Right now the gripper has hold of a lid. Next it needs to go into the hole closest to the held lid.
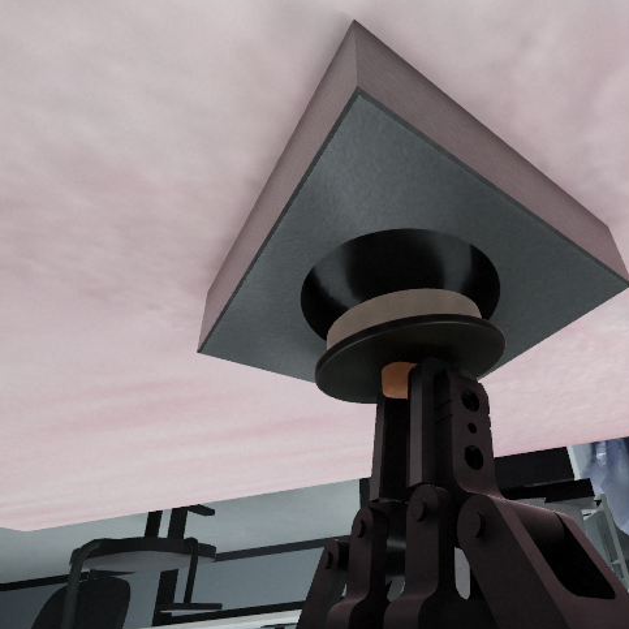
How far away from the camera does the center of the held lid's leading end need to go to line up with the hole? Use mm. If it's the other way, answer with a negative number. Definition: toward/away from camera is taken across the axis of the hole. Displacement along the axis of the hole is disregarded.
-7.0
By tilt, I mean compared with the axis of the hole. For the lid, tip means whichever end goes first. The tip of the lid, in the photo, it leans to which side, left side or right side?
left
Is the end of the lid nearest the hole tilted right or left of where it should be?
left
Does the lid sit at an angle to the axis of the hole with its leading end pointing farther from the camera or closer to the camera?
Closer
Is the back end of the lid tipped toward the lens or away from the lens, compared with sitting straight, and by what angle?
Away from the lens, 9°
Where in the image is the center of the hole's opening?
x=402, y=306
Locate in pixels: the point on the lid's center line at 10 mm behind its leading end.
x=409, y=359
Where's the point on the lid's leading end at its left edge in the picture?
x=327, y=345
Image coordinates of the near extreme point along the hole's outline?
x=394, y=229
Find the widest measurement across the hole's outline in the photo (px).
200 px
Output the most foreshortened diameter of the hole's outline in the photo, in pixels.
130 px
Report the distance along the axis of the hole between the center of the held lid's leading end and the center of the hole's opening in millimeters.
4.5 mm
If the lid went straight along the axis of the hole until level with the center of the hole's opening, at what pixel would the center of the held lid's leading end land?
x=403, y=320
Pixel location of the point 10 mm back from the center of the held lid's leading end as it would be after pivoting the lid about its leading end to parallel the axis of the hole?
x=406, y=357
